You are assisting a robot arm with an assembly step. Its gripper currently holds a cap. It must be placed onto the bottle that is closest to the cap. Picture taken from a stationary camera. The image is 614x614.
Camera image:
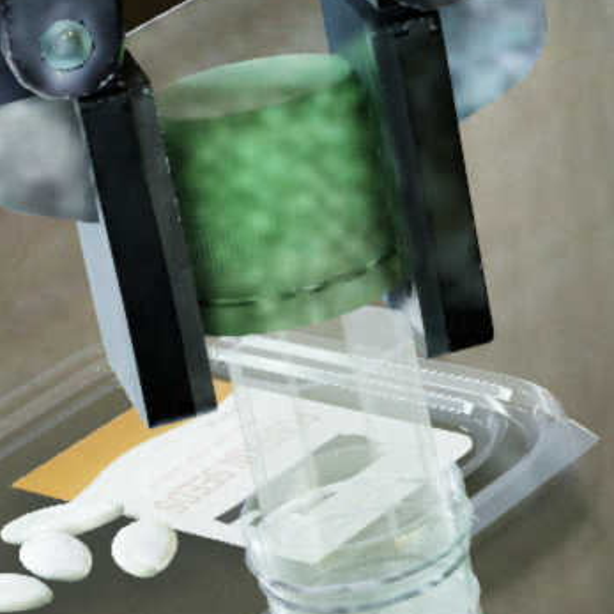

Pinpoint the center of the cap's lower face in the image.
(288,294)
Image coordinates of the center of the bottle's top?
(318,346)
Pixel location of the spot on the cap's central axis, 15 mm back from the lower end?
(259,158)
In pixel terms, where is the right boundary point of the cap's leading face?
(405,269)
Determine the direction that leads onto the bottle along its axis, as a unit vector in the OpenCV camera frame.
[0.17, 0.91, 0.39]
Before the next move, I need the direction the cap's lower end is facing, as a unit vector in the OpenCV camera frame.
[0.18, 0.94, 0.28]
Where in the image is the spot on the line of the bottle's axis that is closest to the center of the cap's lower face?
(310,306)
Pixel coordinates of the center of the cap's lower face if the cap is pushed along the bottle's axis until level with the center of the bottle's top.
(296,333)
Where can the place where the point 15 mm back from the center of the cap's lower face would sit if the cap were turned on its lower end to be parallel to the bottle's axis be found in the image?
(259,163)
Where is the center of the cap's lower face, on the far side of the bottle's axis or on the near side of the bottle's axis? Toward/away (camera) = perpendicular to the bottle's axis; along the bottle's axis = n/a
Far side
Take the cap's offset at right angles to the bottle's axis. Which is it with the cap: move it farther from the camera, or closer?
Move it closer to the camera, 4 mm.
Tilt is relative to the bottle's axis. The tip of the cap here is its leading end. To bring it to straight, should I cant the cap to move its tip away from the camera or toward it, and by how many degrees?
Tip away from the camera, 6°
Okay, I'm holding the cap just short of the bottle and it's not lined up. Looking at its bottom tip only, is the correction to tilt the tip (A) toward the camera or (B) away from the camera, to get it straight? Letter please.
B
